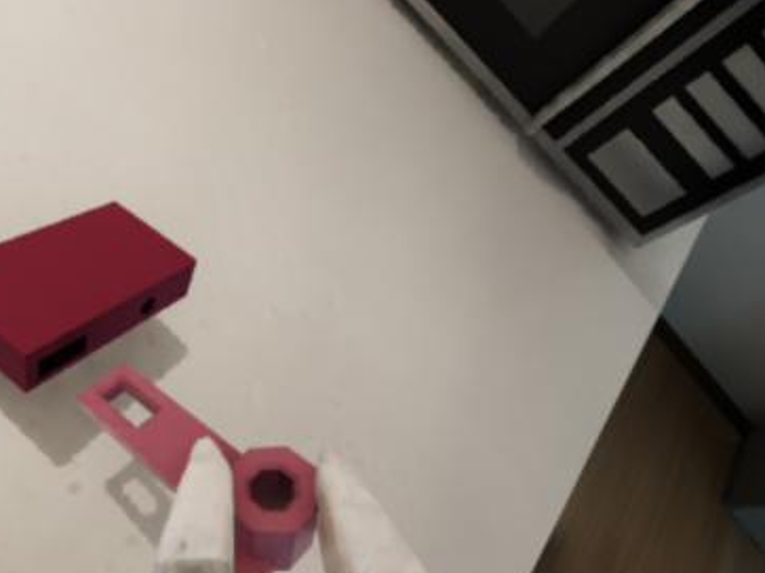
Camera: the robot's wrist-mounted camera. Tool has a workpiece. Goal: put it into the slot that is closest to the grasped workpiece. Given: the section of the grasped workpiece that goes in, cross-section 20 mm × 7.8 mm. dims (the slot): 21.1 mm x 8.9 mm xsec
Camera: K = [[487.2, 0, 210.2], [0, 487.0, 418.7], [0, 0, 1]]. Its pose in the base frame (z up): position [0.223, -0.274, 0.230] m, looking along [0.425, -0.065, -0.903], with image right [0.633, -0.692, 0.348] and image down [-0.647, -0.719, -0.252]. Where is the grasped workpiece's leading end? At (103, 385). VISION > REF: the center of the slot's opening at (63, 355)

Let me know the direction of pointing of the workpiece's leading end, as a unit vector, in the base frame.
[0.10, 0.85, -0.51]
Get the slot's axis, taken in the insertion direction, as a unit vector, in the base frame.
[0.00, 0.96, -0.30]
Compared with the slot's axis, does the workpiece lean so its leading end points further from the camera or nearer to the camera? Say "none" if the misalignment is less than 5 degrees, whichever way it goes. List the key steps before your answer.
If it were straight, the workpiece would be seen about 66° from end-on
It's seen about 51° from end-on
Its rear end leans 66 - 51 = 15° nearer to the camera, so its leading end points further from the camera
So: further
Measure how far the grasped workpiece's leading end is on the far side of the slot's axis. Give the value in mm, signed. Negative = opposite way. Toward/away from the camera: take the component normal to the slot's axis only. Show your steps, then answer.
Leading end at (103, 385), slot at (63, 355)
Gap along the axis ≈ 18.4 mm
Pushed straight in, it lands at (64, 353)
Its miss has a component of 0.6 px nearer to the camera
Scale that way ≈ 1.51 px/mm
Offset = 0.6 / 1.51 = 0.4 mm
So: -0.4
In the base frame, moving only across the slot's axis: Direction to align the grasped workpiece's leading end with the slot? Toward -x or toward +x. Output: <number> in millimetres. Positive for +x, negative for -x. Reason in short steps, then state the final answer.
Move toward the bottom of the picture ≈ 0.9 mm, along [-0.94, -0.10, -0.33]
Move further from the camera ≈ 0.4 mm, along [0.35, -0.28, -0.90]
x: 0.9 × -0.94 + 0.4 × 0.35 = -0.7 mm
So: -0.7
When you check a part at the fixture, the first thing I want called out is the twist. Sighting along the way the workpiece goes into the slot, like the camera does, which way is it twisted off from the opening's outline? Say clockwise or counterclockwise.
counterclockwise
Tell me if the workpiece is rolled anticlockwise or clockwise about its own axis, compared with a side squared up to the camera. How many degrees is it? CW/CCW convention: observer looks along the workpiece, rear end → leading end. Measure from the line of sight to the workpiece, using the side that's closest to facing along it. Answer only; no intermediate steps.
19 degrees clockwise
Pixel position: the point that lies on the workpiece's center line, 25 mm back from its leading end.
(153, 427)
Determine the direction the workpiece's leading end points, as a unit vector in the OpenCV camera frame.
[-0.71, -0.55, 0.45]
